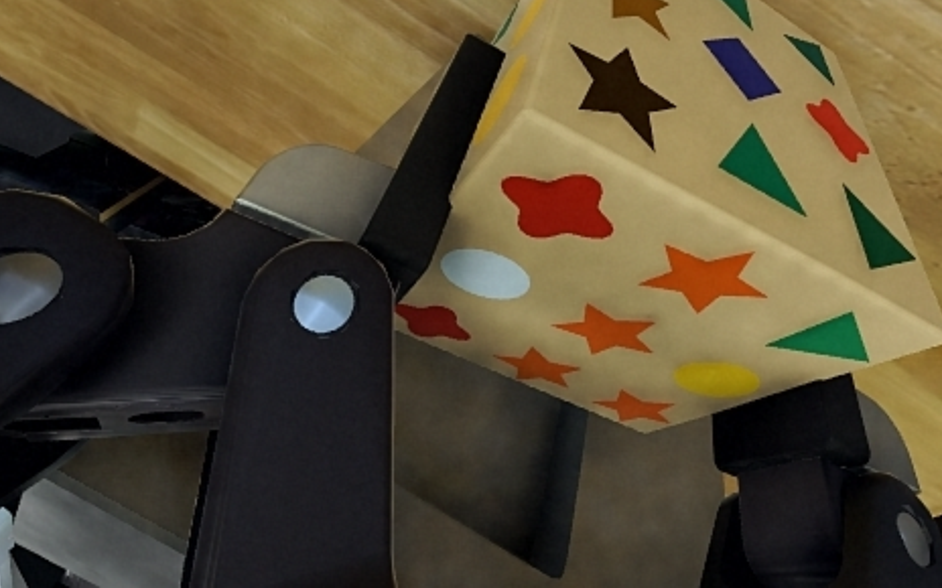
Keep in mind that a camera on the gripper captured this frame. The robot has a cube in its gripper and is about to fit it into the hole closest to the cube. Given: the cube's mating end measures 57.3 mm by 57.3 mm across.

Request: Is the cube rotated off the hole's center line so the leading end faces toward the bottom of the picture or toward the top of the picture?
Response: up
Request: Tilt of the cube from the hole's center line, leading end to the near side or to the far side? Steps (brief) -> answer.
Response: If it were straight, the cube would be seen about 51° from end-on
It's seen about 39° from end-on
Its tail end leans 51 - 39 = 12° to the near side, so its leading end points to the far side
So: far side
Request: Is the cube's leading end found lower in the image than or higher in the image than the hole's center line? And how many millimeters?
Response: 2.7 mm higher
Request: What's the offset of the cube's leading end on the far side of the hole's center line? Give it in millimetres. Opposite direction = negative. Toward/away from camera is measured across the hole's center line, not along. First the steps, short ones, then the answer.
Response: Leading end at (541, 239), hole at (471, 325)
Gap along the axis ≈ 19.0 mm
Pushed straight in, it lands at (494, 286)
Its miss has a component of 42.5 px to the far side
Scale that way ≈ 3.65 px/mm
Offset = 42.5 / 3.65 = 11.6 mm
So: 11.6
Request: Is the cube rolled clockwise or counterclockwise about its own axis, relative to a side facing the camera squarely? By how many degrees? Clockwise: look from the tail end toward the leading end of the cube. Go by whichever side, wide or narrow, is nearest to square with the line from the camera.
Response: 31 degrees counterclockwise
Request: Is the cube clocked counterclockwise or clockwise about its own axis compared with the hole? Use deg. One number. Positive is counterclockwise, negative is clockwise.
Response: 9
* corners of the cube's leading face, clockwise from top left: (462, 89), (652, 193), (644, 436), (353, 318)
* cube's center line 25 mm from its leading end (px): (608, 181)
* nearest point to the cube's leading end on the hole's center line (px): (521, 277)
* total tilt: 12 degrees
